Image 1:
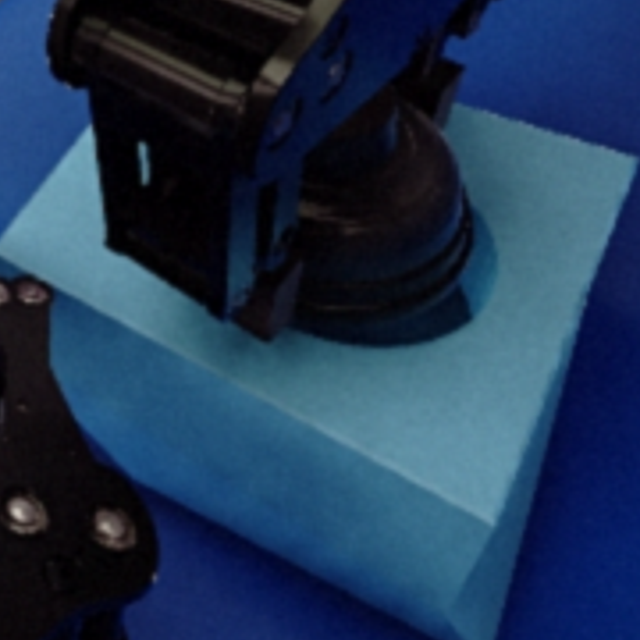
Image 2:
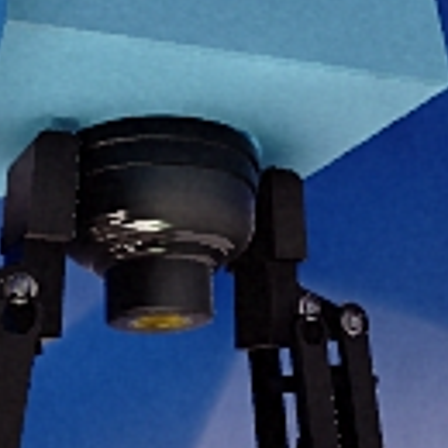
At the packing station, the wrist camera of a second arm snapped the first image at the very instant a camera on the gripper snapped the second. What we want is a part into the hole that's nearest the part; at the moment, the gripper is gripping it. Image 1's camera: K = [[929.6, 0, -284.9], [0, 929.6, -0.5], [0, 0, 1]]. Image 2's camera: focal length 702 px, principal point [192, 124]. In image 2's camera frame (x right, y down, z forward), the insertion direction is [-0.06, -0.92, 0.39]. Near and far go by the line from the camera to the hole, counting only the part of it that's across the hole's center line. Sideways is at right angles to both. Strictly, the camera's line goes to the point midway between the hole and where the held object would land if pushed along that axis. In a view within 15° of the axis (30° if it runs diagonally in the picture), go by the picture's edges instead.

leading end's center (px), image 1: [315, 219]
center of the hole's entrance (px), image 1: [334, 229]
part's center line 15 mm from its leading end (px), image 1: [317, 161]
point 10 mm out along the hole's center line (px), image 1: [342, 192]
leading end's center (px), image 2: [154, 162]
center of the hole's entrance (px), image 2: [153, 159]
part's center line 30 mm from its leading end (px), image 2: [159, 316]
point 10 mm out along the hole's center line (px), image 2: [155, 207]
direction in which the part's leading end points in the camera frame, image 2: [-0.06, -0.88, 0.46]
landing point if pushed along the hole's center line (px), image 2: [154, 154]
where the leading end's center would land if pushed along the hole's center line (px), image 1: [314, 225]
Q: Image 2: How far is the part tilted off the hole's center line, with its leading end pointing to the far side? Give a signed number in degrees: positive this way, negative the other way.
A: 5
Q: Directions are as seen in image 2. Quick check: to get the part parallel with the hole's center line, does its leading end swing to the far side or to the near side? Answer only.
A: near side
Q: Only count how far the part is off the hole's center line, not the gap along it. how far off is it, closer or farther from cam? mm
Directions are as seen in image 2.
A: closer, 2.8 mm
